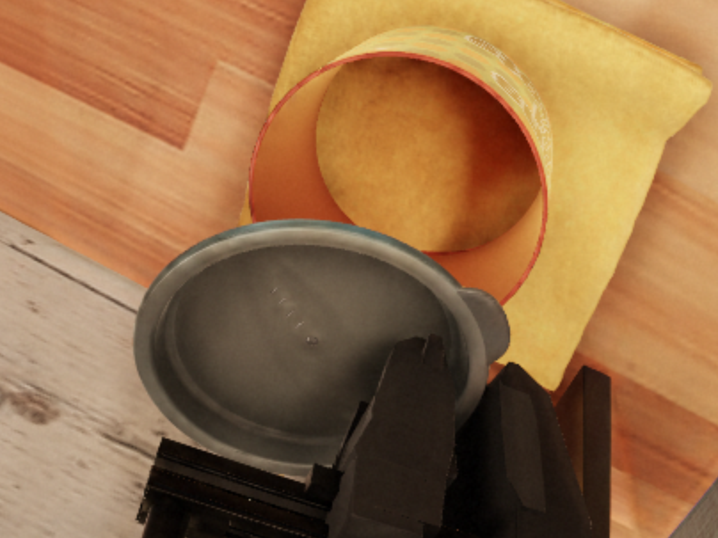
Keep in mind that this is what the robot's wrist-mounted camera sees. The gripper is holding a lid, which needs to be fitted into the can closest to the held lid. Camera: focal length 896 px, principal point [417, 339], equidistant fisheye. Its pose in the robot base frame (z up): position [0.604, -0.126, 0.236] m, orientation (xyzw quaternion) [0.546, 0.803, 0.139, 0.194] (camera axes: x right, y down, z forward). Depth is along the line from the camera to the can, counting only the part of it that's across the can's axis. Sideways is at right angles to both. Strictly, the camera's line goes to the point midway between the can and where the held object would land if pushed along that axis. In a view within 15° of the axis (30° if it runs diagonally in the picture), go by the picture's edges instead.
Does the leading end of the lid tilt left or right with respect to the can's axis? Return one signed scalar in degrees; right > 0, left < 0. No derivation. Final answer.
-18

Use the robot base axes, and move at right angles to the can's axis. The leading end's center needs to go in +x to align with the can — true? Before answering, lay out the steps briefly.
Move right ≈ -0.6 mm, along [0.19, 0.98, 0.00]
Move away from the camera ≈ -21.9 mm, along [0.98, -0.19, 0.00]
x: -0.6 × 0.19 + -21.9 × 0.98 = -21.6 mm
=> no

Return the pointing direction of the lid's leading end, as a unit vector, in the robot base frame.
[-0.24, -0.26, -0.94]

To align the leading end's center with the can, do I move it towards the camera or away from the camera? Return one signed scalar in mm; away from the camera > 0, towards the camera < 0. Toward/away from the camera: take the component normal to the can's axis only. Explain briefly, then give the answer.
Leading end at [311, 344], can at [393, 203]
Gap along the axis ≈ 28.7 mm
Pushed straight in, it lands at [346, 286]
Its miss has a component of 95.1 px away from the camera
Scale that way ≈ 4.33 px/mm
Offset = 95.1 / 4.33 = 22.0 mm
=> -22.0

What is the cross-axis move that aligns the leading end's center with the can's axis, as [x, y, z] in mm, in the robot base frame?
[-21.7, 3.6, 0.0]

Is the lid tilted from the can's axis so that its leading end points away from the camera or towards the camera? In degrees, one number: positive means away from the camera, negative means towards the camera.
-11
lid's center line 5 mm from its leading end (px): [309, 363]
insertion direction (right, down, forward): [0.16, -0.44, 0.89]
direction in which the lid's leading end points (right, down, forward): [-0.02, -0.70, 0.72]
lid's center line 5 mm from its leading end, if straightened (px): [304, 356]
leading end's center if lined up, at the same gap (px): [364, 251]
